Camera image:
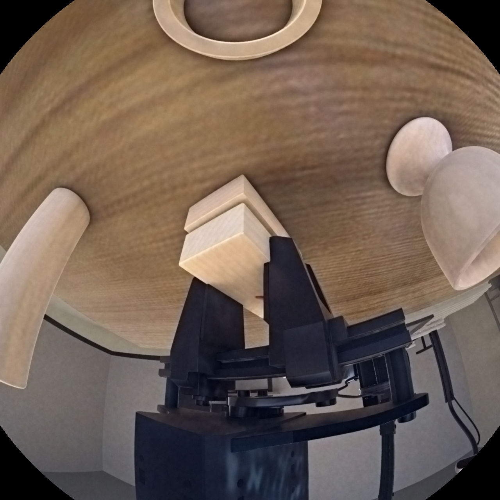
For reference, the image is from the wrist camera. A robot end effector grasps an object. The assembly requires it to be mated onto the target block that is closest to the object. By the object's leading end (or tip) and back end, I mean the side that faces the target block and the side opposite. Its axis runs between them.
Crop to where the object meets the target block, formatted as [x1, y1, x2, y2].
[160, 170, 360, 370]
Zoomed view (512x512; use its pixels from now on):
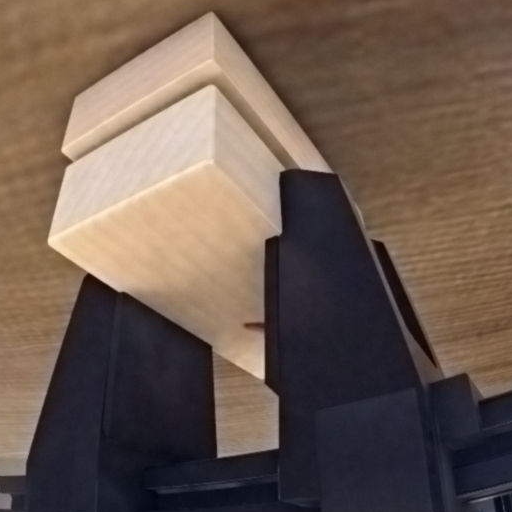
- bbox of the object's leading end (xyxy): [64, 79, 376, 318]
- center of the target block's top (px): (238, 215)
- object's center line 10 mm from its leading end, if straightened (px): (244, 276)
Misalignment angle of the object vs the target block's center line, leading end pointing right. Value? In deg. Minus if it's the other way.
1
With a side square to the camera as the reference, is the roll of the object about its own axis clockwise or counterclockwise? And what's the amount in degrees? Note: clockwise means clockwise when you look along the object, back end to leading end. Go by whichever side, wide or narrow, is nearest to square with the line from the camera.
32° counterclockwise
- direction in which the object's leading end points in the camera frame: [-0.01, -0.76, 0.65]
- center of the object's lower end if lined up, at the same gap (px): (239, 223)
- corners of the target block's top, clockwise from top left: (58, 153), (213, 58), (376, 262), (253, 307)
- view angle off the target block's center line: 50°
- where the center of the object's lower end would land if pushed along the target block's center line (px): (241, 221)
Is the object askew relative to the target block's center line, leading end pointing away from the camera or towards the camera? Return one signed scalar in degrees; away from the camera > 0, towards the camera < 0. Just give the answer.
0
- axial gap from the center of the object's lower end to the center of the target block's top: 1.9 mm
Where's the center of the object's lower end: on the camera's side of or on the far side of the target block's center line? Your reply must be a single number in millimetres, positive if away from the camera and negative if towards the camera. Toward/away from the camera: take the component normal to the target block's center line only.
1.9
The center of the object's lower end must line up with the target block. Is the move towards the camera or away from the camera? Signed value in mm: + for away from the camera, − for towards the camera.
-1.9
